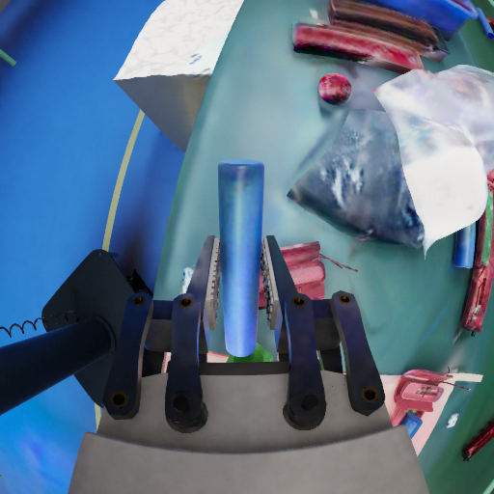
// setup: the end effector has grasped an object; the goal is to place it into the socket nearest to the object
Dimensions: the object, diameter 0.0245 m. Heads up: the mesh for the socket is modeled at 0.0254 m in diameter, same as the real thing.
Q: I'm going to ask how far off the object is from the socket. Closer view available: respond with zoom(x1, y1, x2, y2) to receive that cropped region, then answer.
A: zoom(160, 250, 320, 410)
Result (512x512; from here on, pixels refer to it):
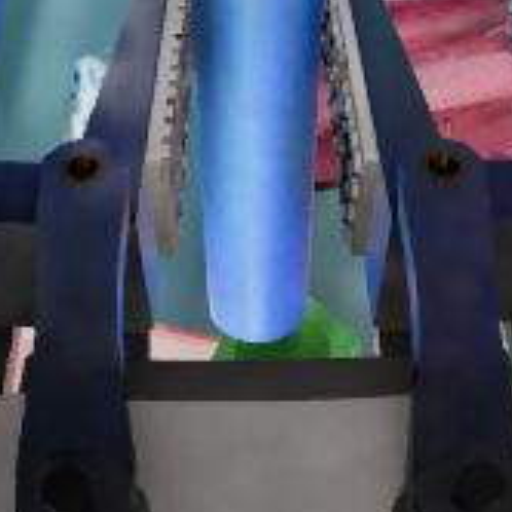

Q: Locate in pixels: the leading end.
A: [258, 309]

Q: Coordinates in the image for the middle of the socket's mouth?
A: [282, 352]

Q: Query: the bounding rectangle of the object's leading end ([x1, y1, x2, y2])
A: [211, 275, 305, 346]

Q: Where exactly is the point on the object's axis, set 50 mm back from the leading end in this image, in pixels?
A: [257, 162]

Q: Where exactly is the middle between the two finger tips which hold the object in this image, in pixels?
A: [257, 14]

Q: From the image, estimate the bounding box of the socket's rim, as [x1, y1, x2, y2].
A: [233, 315, 331, 392]

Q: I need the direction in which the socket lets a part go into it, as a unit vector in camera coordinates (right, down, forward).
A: [0.15, 0.87, 0.46]

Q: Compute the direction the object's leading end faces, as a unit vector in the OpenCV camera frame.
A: [-0.01, 0.88, 0.47]

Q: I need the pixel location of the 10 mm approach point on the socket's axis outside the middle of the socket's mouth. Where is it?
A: [276, 329]

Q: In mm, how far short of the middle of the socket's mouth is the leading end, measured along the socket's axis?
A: 11.9 mm

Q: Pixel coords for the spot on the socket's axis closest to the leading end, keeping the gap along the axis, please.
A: [275, 325]

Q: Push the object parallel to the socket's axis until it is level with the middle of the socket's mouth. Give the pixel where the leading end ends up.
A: [265, 336]

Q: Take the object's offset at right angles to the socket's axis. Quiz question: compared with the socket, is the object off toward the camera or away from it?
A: Away from it
